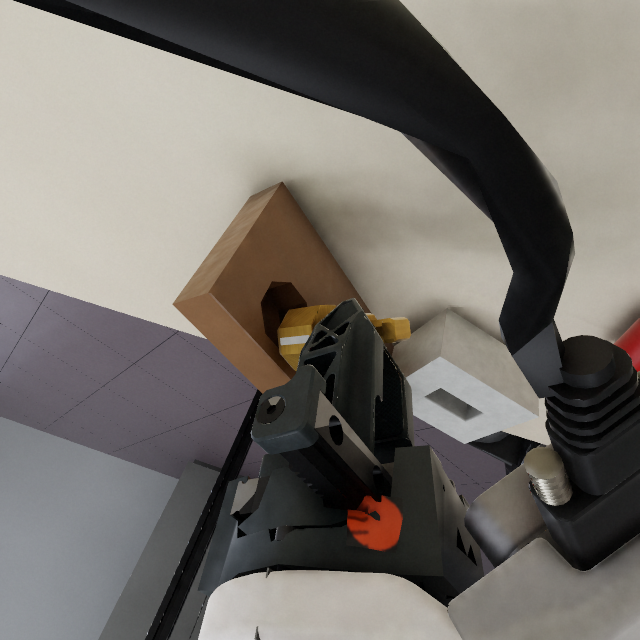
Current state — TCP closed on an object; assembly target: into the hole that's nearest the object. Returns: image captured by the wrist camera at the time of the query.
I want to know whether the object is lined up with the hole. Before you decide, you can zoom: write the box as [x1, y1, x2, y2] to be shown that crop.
[180, 230, 410, 460]
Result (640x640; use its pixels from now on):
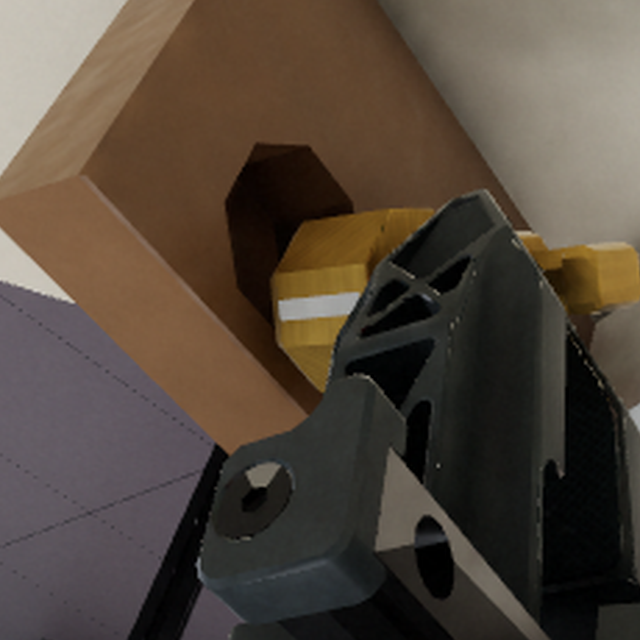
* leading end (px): [319, 306]
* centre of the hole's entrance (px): [298, 241]
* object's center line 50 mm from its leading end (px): [610, 276]
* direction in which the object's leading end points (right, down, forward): [-0.81, 0.10, 0.58]
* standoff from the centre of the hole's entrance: 2.1 mm
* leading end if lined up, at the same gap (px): [309, 239]
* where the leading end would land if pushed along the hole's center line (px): [309, 308]

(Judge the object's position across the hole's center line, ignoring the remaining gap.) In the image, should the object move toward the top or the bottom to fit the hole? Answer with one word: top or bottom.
top

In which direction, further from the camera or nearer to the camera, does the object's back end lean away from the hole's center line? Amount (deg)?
nearer, 1 deg

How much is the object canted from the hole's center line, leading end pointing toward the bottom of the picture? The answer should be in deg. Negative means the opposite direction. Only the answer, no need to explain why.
-4

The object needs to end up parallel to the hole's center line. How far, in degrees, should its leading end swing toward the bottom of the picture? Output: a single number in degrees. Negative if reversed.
4
